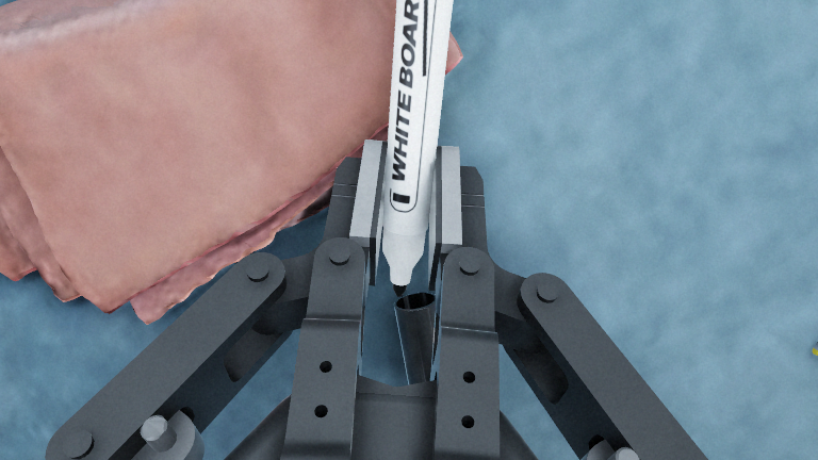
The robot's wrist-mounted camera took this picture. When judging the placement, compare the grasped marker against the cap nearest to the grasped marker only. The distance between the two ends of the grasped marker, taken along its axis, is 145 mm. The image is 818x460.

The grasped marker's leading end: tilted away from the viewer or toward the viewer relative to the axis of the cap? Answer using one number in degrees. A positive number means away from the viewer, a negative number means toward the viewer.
14
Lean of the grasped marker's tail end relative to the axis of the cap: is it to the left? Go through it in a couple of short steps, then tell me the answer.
Leading end at (399, 295)
50 mm back along its center line: (411, 151)
If it were straight, that would be at (370, 144)
The difference has a component of 38.1 px to the right
At about 3.38 px/mm, that's 38.1 / 3.38 = 11.3 mm
Its tail end leans asin(11.3 / 50) = 13° that way, so its leading end points to the left
Answer: no
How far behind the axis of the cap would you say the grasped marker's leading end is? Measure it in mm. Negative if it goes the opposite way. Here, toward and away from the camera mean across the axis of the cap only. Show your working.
Leading end at (399, 295), cap at (415, 300)
Gap along the axis ≈ 3.5 mm
Pushed straight in, it lands at (400, 305)
Its miss has a component of 1.8 px toward the viewer
Scale that way ≈ 1.14 px/mm
Offset = 1.8 / 1.14 = 1.6 mm
Answer: -1.6
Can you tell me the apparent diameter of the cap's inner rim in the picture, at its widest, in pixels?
39
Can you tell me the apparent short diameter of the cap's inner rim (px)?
15
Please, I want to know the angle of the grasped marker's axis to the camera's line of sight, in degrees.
56
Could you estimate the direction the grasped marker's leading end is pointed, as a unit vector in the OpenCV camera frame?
[-0.08, 0.88, 0.47]
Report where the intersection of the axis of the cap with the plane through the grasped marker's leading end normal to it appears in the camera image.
(413, 291)
